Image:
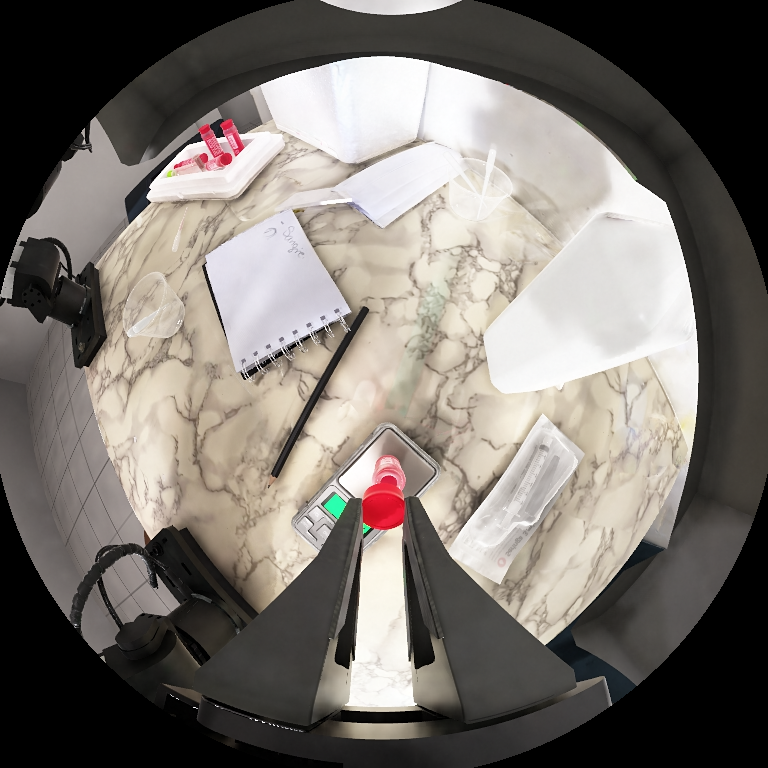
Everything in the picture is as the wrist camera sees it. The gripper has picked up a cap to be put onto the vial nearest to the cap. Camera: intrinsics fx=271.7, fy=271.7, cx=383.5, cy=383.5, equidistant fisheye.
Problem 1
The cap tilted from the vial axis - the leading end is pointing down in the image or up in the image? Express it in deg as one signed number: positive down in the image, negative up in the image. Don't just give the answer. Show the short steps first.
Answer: Leading end at [383, 498]
10 mm back along its center line: [383, 515]
If it were straight, that would be at [383, 505]
The difference has a component of 10.0 px down in the image
At about 2.56 px/mm, that's 10.0 / 2.56 = 3.9 mm
Its tail end leans asin(3.9 / 10) = 23° that way, so its leading end points up in the image
Answer: -23
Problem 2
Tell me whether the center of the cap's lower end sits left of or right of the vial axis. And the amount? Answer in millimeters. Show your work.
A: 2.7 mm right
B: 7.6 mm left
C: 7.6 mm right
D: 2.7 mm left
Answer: Leading end at [383, 498], vial at [388, 484]
Gap along the axis ≈ 35.4 mm
Pushed straight on, it lands at [383, 481]
Its miss has a component of 5.3 px left
Scale that way ≈ 1.93 px/mm
Offset = 5.3 / 1.93 = 2.7 mm
Answer: D
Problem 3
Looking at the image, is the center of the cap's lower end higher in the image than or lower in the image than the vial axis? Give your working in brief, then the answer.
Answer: Leading end at [383, 498], vial at [388, 484]
Gap along the axis ≈ 35.4 mm
Pushed straight on, it lands at [383, 481]
Its miss has a component of 2.8 px up in the image
Scale that way ≈ 1.84 px/mm
Offset = 2.8 / 1.84 = 1.5 mm
Answer: higher
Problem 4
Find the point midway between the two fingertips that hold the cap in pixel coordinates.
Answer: [383, 506]
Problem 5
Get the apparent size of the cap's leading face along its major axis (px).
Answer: 41 px
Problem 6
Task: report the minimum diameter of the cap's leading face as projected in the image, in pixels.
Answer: 31 px
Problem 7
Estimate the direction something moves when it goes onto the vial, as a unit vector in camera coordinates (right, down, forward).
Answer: [0.00, 0.16, 0.99]
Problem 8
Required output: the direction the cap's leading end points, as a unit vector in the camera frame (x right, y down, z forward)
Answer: [0.00, -0.24, 0.97]
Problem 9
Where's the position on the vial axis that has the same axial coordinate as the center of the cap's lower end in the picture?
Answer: [390, 502]
